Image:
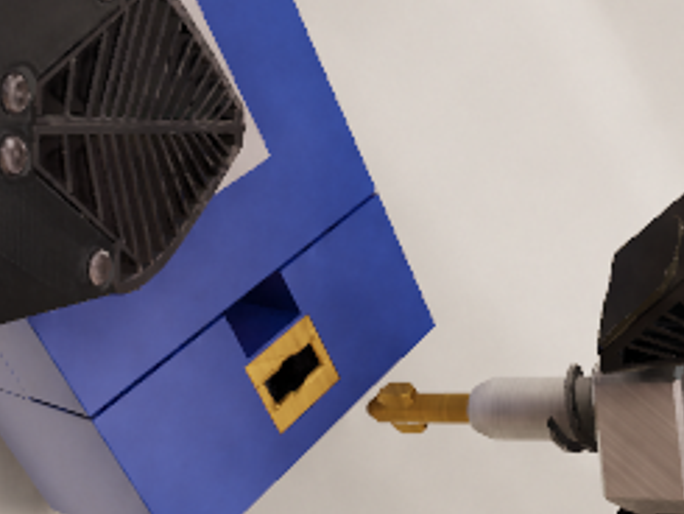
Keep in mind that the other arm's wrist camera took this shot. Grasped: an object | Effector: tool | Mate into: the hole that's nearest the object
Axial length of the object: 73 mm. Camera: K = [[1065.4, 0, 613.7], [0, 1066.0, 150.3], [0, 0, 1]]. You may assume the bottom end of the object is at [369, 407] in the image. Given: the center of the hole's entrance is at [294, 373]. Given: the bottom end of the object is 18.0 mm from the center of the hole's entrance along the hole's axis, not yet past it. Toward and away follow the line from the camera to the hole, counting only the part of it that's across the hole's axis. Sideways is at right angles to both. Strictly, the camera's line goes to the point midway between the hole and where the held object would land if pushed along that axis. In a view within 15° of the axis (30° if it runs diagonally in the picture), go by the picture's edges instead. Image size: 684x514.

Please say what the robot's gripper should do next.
Swing the object's rear end 11.2 degrees down in the image and 11.4 degrees toward the camera, pivoting on its leading end. Shift the object 3 mm up in the image and 6 mm toward the camera. Then guide it straight in.
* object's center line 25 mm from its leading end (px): [477, 408]
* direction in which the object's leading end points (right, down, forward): [-0.93, 0.08, 0.36]
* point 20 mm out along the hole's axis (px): [358, 388]
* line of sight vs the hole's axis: 39.5 degrees
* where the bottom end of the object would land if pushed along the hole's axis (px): [312, 393]
